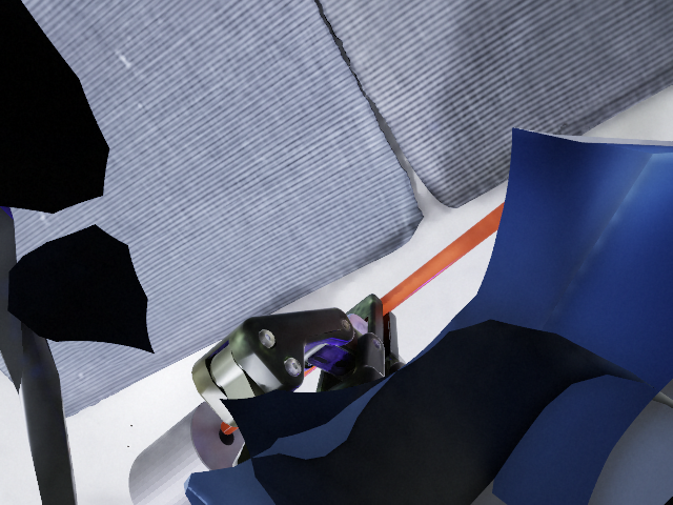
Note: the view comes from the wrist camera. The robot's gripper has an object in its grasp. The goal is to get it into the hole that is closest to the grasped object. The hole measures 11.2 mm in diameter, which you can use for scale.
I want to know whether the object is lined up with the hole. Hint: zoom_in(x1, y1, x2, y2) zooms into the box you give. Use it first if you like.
zoom_in(170, 380, 280, 490)
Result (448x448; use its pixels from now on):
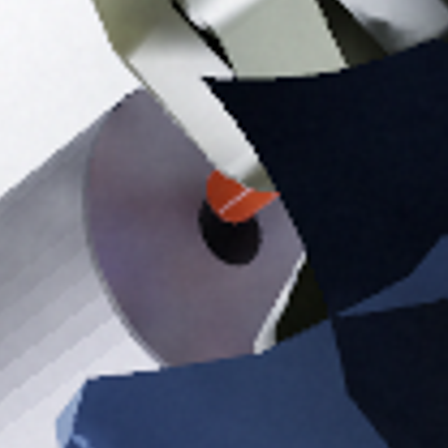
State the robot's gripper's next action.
Move the object 3.9 mm toward the bottom of the picture and 1.7 mm toward the viewer. Then guide it straight in.
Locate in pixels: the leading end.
(229, 195)
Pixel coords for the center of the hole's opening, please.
(230, 228)
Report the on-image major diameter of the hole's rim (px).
79 px
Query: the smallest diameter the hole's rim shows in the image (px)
57 px
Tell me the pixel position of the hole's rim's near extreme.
(206, 246)
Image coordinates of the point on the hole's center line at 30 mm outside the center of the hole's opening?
(370, 123)
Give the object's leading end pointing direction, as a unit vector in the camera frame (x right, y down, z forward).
[-0.73, 0.62, 0.29]
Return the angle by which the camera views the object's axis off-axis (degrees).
48 degrees
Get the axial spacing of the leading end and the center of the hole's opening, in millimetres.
1.5 mm
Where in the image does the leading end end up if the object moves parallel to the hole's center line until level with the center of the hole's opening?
(222, 200)
